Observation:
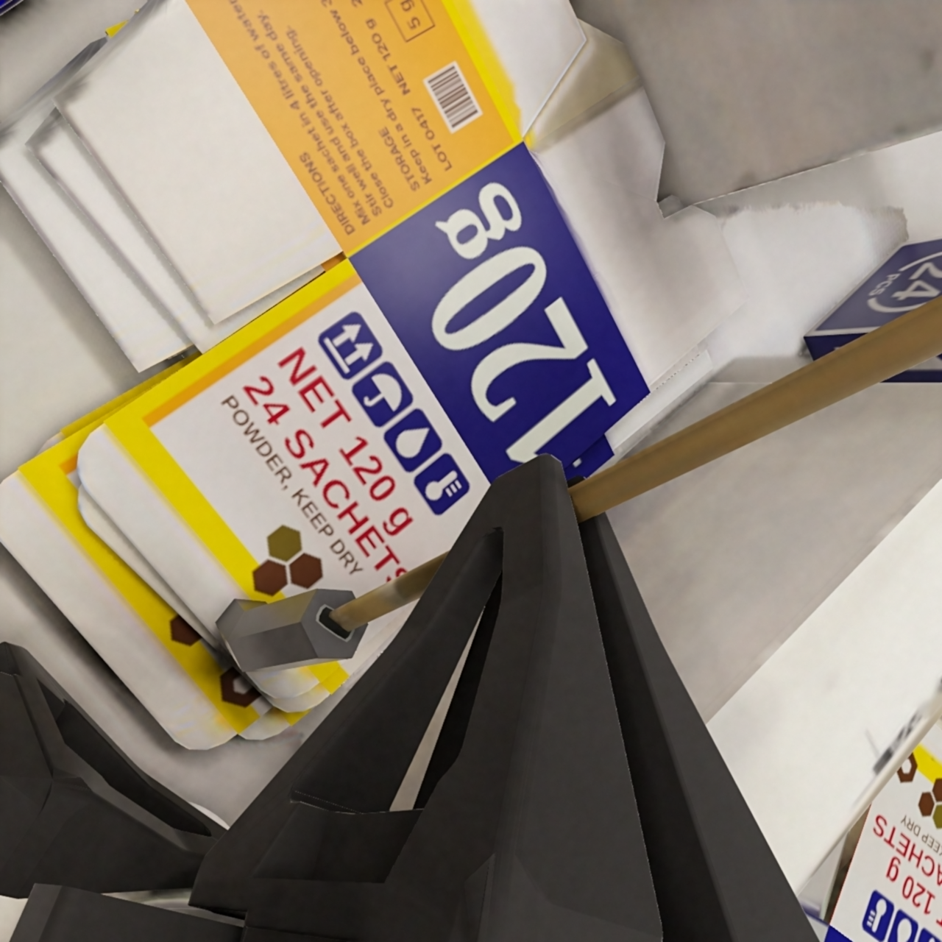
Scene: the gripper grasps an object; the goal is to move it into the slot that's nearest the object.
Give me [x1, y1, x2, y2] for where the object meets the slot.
[300, 580, 410, 690]
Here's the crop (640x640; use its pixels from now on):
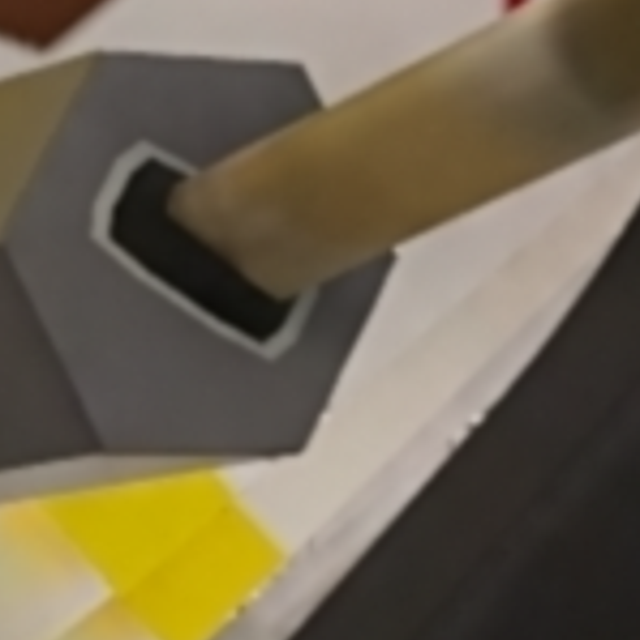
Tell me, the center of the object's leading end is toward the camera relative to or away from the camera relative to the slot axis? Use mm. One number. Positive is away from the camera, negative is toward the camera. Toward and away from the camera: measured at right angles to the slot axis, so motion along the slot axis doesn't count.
1
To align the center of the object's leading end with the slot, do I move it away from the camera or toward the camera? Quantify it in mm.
1 mm toward
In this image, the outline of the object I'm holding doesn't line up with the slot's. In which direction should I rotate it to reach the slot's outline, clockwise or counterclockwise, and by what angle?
Counterclockwise, 5.0°.
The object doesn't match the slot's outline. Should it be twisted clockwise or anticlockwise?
anticlockwise
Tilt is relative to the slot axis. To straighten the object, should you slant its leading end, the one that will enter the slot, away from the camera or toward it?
away
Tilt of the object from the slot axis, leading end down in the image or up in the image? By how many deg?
7.3° down
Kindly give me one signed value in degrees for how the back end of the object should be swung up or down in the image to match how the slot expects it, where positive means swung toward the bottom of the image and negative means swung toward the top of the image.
+7.3°
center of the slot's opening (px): (207,250)
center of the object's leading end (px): (233,241)
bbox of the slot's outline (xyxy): [109, 157, 302, 343]
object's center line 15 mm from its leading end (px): (447,135)
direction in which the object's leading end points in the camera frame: [-0.63, 0.39, 0.67]
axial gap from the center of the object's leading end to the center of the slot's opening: 1 mm
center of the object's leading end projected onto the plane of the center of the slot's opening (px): (218,244)
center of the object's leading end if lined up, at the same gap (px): (221,247)
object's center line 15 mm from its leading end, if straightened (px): (448,189)
